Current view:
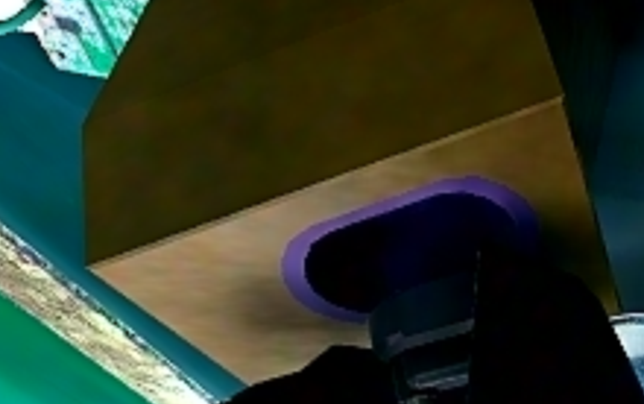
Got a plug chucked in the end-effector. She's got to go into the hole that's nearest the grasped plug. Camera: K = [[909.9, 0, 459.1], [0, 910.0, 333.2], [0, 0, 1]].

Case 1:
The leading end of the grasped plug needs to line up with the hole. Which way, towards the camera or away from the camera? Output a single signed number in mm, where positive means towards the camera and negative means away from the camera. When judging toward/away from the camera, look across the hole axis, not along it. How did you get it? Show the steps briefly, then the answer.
Leading end at (458, 296), hole at (413, 258)
Gap along the axis ≈ 3.8 mm
Pushed straight in, it lands at (453, 275)
Its miss has a component of 26.5 px away from the camera
Scale that way ≈ 3.44 px/mm
Offset = 26.5 / 3.44 = 7.7 mm
Answer: 7.7

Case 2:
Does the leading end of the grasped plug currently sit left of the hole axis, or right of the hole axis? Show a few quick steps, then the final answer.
Leading end at (458, 296), hole at (413, 258)
Gap along the axis ≈ 3.8 mm
Pushed straight in, it lands at (453, 275)
Its miss has a component of 35.0 px right
Scale that way ≈ 6.59 px/mm
Offset = 35.0 / 6.59 = 5.3 mm
Answer: Right

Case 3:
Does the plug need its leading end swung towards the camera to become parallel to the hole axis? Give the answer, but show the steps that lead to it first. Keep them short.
If it were straight, the plug would be seen about 61° from end-on
It's seen about 74° from end-on
Its rear end leans 74 - 61 = 13° away from the camera, so its leading end points towards the camera
Answer: No
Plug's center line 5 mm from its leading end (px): (465, 327)
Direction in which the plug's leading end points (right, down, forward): [-0.21, -0.95, 0.23]
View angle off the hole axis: 58 degrees
